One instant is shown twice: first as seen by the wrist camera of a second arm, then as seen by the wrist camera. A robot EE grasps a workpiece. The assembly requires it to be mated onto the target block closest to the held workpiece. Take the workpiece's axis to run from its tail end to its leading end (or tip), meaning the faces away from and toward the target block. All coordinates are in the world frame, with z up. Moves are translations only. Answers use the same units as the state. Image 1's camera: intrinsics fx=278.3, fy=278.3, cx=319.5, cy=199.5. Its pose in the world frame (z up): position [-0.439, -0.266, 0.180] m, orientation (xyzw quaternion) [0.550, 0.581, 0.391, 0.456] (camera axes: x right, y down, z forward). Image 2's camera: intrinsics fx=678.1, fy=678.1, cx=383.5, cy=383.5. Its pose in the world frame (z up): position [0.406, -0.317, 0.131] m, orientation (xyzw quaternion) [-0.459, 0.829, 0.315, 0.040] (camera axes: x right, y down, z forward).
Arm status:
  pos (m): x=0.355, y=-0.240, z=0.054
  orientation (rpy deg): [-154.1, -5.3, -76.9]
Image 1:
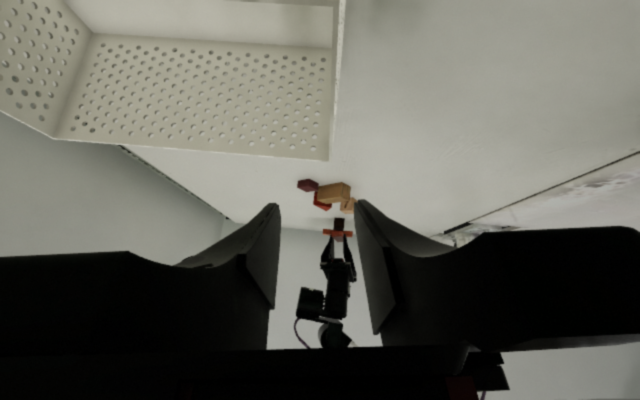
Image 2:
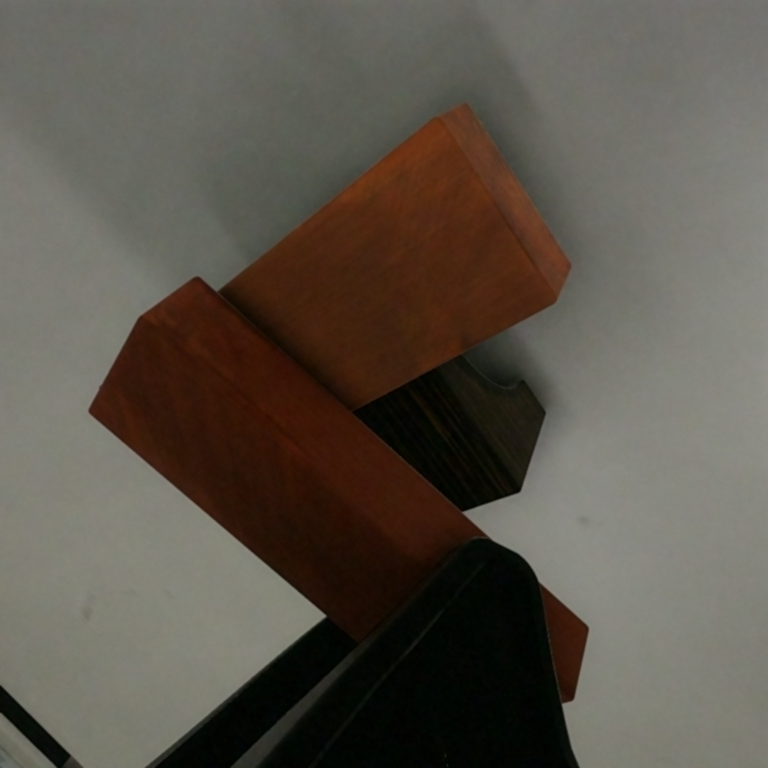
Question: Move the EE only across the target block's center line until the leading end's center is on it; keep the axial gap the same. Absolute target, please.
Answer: x=0.351, y=-0.244, z=0.054
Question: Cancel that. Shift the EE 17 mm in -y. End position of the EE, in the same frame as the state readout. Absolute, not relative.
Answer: x=0.355, y=-0.257, z=0.054
